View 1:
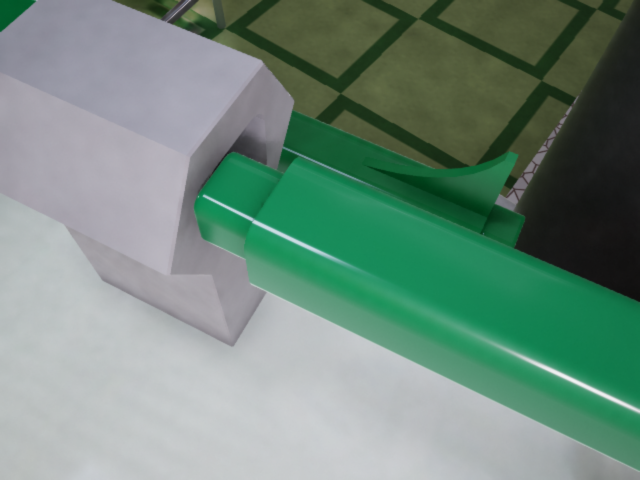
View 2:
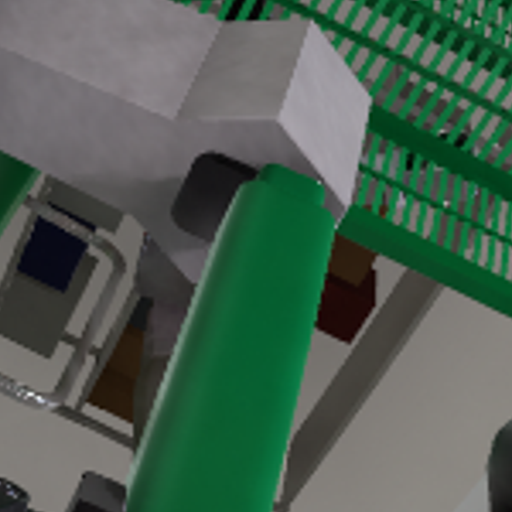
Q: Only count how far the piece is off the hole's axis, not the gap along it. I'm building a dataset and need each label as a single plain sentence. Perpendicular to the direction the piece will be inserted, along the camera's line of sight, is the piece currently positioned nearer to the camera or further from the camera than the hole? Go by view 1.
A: It is positioned nearer to the camera.

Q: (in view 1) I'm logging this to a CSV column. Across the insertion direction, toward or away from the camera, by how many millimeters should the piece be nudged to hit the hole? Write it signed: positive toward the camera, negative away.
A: -14

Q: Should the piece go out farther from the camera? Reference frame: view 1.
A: Yes

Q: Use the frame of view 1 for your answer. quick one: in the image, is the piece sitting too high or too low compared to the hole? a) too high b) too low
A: b

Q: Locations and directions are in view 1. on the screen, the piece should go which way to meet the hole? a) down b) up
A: b

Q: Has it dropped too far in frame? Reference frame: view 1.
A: Yes
